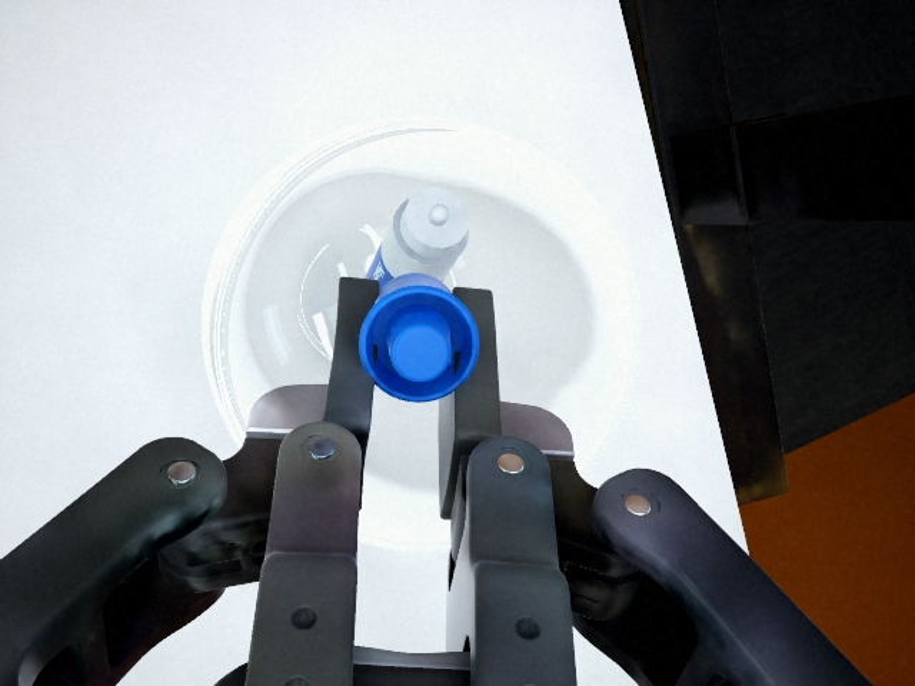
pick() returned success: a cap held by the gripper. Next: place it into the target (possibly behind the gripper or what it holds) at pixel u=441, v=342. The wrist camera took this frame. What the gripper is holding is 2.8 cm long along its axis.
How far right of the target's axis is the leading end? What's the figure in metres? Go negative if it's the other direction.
-0.0056

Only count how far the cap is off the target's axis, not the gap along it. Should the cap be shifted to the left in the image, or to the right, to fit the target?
It should be shifted to the right.

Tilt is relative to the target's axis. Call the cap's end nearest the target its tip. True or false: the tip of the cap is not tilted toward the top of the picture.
False

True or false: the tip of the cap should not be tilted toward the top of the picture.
True

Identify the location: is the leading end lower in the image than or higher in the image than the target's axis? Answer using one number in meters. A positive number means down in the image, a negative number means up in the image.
-0.0054

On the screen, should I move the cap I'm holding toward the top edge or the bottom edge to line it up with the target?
bottom
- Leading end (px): [414, 315]
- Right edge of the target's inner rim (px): [636, 337]
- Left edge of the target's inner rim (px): [226, 347]
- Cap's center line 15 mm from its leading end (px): [417, 334]
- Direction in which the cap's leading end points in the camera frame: [-0.07, -0.23, 0.97]

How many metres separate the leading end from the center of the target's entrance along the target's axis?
Can't tell exactly when looking along the axis: probably 0.0000 to 0.0080 m. A look from the side would help.
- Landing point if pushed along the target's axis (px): [411, 313]
